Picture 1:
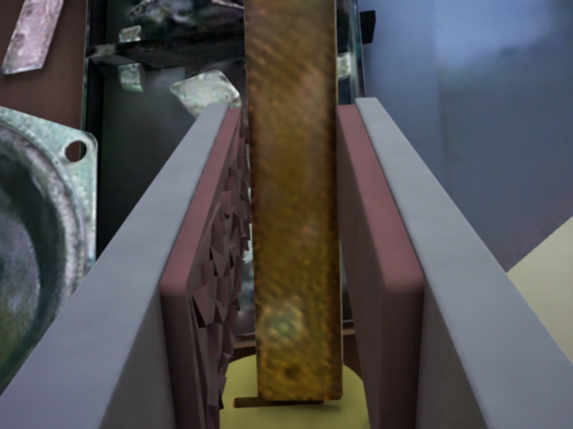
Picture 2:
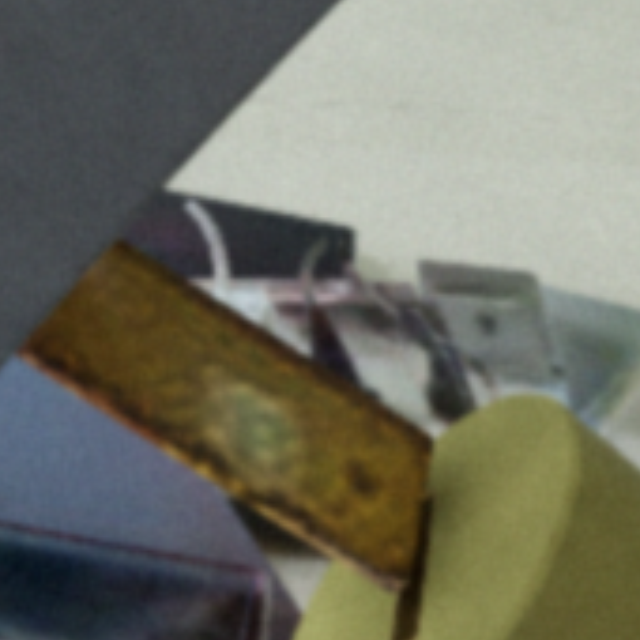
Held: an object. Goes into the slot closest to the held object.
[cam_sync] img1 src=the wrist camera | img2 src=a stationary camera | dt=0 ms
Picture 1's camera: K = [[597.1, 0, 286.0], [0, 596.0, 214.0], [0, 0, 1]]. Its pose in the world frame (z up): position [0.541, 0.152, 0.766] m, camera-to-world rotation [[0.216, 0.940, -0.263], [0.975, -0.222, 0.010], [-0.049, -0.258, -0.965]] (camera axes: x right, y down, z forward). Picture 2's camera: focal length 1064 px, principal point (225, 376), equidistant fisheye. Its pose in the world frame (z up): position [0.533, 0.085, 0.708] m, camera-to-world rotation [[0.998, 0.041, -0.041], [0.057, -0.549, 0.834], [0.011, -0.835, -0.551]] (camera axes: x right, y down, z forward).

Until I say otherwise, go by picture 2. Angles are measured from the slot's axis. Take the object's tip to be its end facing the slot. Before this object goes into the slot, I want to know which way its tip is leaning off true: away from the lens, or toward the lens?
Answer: Toward the lens
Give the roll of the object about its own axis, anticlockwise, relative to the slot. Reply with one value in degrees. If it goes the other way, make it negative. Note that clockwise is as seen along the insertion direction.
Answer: -10
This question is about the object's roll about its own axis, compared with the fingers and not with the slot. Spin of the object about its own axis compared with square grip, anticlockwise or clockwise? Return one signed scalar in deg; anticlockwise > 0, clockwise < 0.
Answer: -10
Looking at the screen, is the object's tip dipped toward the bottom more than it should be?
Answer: No
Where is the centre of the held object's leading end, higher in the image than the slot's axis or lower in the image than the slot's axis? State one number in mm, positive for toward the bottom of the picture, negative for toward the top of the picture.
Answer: -3.6
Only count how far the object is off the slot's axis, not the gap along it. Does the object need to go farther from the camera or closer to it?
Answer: Closer to the camera, by 2.2 mm.
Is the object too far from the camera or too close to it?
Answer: Too far from the camera, by 2.2 mm.
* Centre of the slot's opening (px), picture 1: (278, 400)
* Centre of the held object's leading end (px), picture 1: (299, 401)
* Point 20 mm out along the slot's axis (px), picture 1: (270, 303)
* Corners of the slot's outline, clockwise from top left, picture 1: (234, 397), (323, 393), (324, 403), (232, 408)
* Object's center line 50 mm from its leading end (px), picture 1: (290, 121)
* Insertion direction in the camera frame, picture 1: [0.06, 0.94, 0.33]
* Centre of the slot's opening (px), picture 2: (413, 569)
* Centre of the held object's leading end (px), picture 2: (423, 519)
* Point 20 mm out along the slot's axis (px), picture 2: (203, 418)
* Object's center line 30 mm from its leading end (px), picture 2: (93, 311)
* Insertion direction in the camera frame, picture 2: [0.79, 0.59, 0.16]
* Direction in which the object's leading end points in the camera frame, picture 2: [0.84, 0.53, 0.08]
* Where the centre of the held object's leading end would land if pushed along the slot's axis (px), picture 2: (431, 525)
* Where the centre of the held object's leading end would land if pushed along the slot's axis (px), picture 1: (299, 405)
